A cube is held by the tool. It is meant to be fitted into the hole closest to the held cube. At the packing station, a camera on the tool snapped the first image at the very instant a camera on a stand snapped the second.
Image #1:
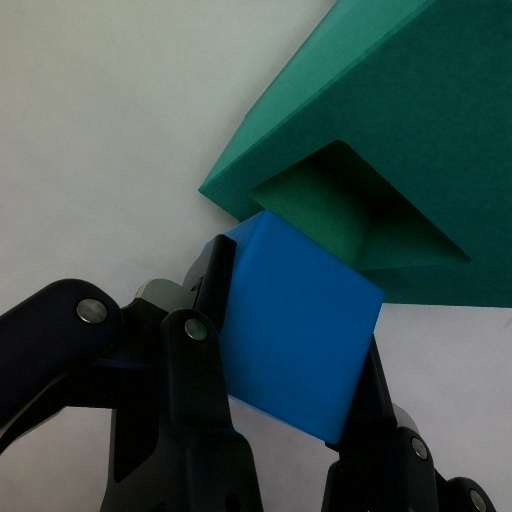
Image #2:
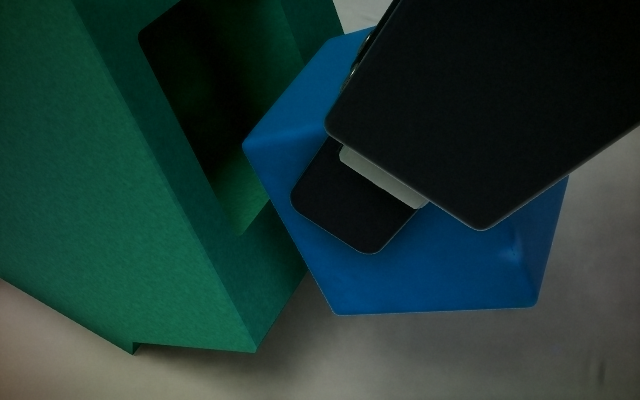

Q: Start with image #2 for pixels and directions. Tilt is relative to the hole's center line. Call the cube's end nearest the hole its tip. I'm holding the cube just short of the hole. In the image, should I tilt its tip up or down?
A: Up
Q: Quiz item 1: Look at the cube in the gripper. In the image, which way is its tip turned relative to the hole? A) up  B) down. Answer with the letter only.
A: B
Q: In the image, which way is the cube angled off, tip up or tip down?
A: Tip down
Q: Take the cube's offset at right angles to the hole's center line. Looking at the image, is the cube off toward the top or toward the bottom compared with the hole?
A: It's off toward the bottom of the image.
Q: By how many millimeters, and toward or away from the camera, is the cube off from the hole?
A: 14.4 mm away from the camera.
